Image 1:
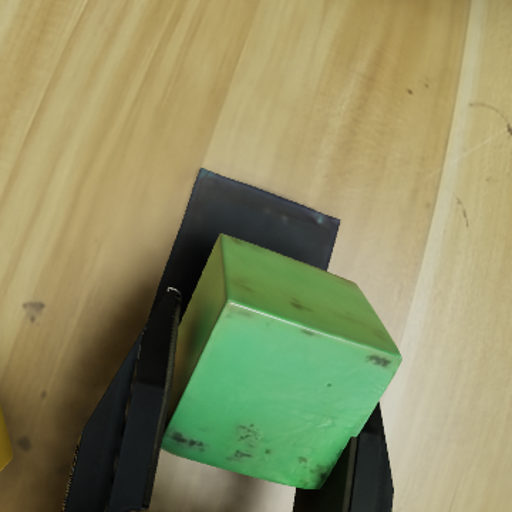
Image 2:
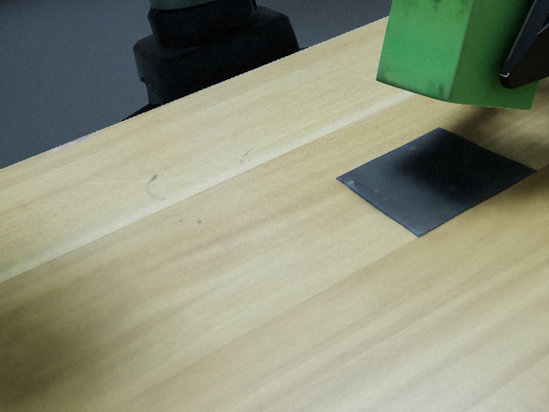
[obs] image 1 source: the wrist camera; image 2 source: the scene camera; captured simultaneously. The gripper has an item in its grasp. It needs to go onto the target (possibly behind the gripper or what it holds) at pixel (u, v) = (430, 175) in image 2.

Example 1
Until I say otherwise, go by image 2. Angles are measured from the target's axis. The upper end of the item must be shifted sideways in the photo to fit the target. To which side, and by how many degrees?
Left, 15°

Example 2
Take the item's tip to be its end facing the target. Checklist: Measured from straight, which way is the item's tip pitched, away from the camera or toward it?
The tip is pitched 21° toward the camera.

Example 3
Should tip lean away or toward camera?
away

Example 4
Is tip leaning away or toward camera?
toward

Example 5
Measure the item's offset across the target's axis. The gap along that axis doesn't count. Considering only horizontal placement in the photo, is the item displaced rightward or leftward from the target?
It's displaced rightward.

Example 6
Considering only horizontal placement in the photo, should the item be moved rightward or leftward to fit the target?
It should be moved leftward.

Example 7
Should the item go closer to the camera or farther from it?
Closer

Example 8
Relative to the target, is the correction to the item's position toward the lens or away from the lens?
Toward the lens
